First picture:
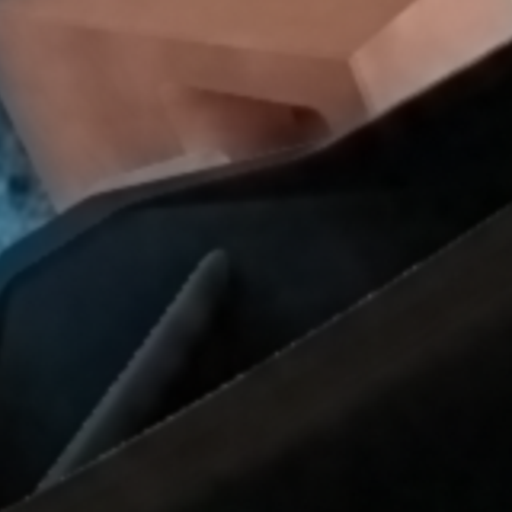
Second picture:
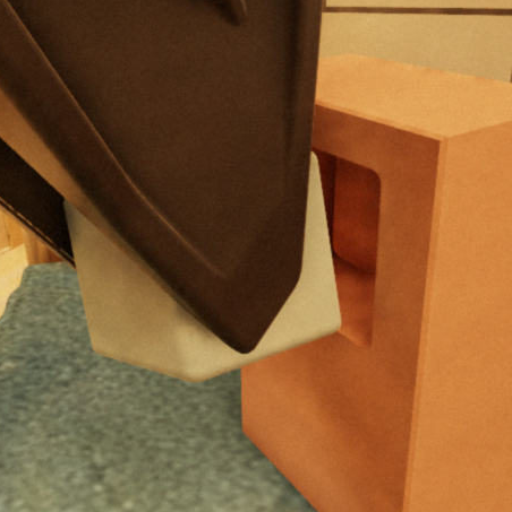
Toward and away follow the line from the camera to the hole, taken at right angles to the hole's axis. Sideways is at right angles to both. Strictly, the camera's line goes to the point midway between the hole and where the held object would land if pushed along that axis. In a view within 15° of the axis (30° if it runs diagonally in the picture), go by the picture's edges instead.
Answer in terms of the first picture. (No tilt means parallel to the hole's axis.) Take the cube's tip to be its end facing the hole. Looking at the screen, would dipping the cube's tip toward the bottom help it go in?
Yes
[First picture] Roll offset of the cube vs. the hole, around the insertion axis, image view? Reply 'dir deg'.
ccw 19
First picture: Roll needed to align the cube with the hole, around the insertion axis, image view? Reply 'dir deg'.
cw 19
